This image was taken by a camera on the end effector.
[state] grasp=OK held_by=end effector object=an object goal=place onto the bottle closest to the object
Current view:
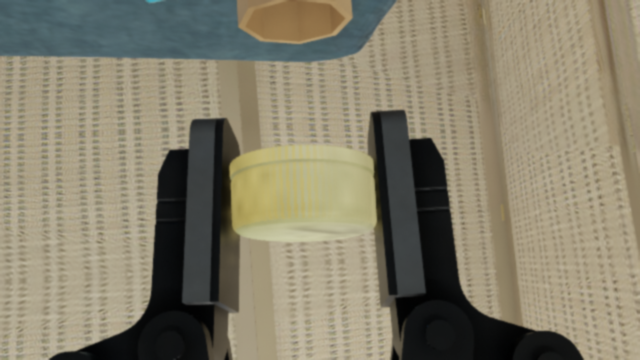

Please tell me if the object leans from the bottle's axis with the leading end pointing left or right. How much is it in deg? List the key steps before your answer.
Leading end at (302, 165)
10 mm back along its center line: (303, 212)
If it were straight, that would be at (305, 212)
The difference has a component of 1.5 px left
At about 4.81 px/mm, that's 1.5 / 4.81 = 0.3 mm
Its tail end leans asin(0.3 / 10) = 2° that way, so its leading end points right
Final answer: 2° right
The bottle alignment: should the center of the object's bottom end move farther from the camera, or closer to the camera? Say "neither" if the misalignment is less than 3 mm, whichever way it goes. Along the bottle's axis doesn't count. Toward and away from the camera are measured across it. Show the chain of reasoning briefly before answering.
Leading end at (302, 165), bottle at (295, 22)
Gap along the axis ≈ 31.9 mm
Pushed straight on, it lands at (294, 22)
Its miss has a component of 0.1 px farther from the camera
Scale that way ≈ 1.89 px/mm
Offset = 0.1 / 1.89 = 0.1 mm
Final answer: neither
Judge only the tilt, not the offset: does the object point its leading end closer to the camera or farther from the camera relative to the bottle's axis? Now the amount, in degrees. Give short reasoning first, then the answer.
Leading end at (302, 165)
10 mm back along its center line: (303, 212)
If it were straight, that would be at (305, 212)
The difference has a component of 0.4 px closer to the camera
At about 0.46 px/mm, that's 0.4 / 0.46 = 0.9 mm
Its tail end leans asin(0.9 / 10) = 5° that way, so its leading end points farther from the camera
Final answer: 5° farther
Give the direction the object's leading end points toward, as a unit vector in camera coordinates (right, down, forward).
[-0.03, -0.97, 0.24]
